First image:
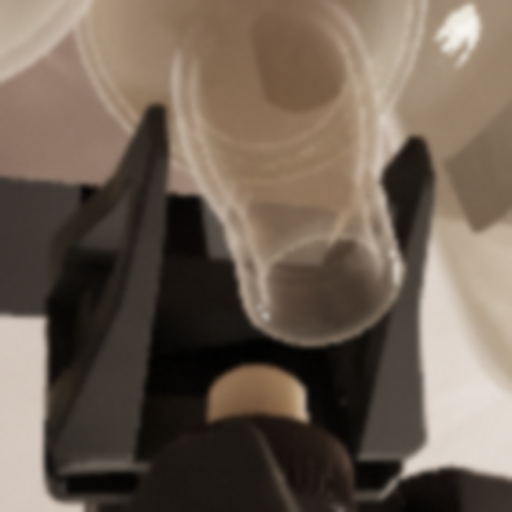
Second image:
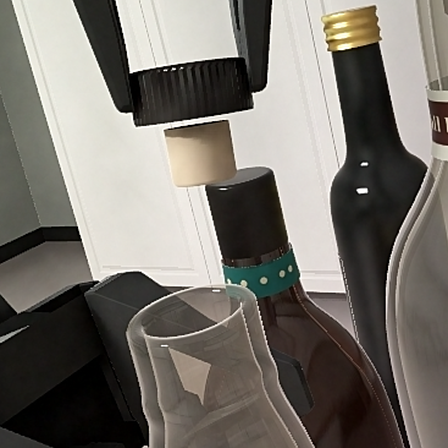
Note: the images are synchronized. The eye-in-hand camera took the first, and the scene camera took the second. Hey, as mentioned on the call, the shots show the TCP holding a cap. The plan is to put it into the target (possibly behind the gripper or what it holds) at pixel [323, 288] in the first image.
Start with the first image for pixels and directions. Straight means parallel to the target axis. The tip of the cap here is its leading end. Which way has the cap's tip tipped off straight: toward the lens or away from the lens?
Away from the lens, by 2°.
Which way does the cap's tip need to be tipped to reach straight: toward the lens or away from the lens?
Toward the lens, by 2°.
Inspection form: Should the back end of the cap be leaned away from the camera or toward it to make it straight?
The back end should be leaned 2° away from the camera.
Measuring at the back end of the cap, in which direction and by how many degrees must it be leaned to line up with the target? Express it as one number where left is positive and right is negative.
-7°
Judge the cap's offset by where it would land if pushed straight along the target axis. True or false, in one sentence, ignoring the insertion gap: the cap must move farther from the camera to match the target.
True, it must move farther from the camera.
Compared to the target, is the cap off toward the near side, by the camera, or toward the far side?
Toward the near side, 6 mm.
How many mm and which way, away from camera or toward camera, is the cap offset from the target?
6 mm toward the camera.
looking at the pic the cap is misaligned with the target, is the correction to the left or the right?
to the right
